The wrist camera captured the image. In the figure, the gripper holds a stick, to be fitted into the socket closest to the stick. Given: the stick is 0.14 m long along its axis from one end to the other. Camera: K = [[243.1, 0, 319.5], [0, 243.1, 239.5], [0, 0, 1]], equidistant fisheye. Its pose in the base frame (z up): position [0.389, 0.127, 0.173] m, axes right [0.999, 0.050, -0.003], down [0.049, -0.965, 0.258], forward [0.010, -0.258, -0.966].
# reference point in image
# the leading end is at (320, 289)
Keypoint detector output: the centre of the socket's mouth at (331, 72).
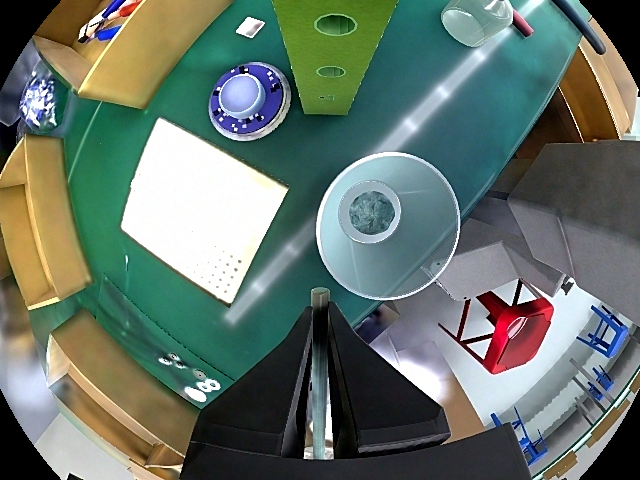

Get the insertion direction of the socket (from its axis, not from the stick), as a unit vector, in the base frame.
[-0.03, 1.00, 0.00]

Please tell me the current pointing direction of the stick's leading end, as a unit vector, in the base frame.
[-0.04, 0.99, -0.12]

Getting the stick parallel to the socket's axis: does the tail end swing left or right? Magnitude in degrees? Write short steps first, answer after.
Leading end at (320, 289)
50 mm back along its center line: (319, 376)
If it were straight, that would be at (318, 368)
The difference has a component of 1.5 px right
At about 1.86 px/mm, that's 1.5 / 1.86 = 0.8 mm
Its tail end leans asin(0.8 / 50) = 1° that way, so its leading end points left
So: left, 1 degree

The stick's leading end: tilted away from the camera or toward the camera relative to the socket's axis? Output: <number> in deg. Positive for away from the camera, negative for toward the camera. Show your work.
Leading end at (320, 289)
50 mm back along its center line: (319, 376)
If it were straight, that would be at (318, 368)
The difference has a component of 7.8 px toward the camera
At about 1.27 px/mm, that's 7.8 / 1.27 = 6.1 mm
Its tail end leans asin(6.1 / 50) = 7° that way, so its leading end points away from the camera
So: 7

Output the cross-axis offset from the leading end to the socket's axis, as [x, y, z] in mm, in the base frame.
[2.3, 0.1, -0.1]
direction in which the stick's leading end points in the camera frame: [0.01, -0.99, -0.14]
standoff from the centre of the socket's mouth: 94.6 mm
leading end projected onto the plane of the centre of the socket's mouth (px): (325, 71)
